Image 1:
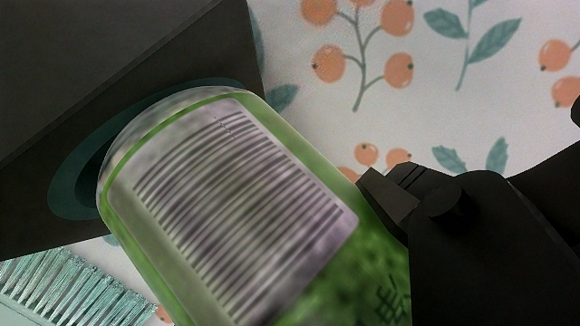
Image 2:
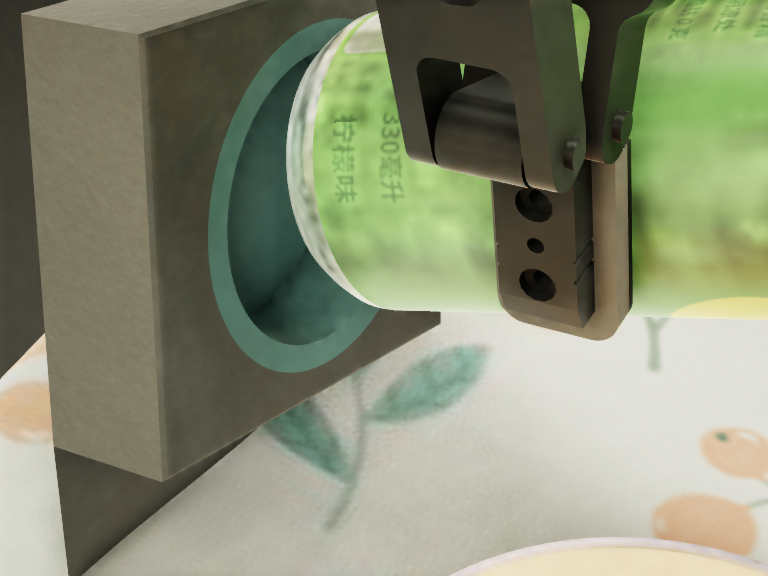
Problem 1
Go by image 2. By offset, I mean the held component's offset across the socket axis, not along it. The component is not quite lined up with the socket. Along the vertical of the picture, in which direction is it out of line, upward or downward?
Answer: Upward
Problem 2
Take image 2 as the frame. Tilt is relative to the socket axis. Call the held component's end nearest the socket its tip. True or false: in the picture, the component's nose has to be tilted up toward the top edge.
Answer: True
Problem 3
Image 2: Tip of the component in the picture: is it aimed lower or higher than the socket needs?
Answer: lower
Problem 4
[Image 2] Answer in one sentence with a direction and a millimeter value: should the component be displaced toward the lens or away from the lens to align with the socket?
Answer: It should be displaced 3.0 mm toward the lens.
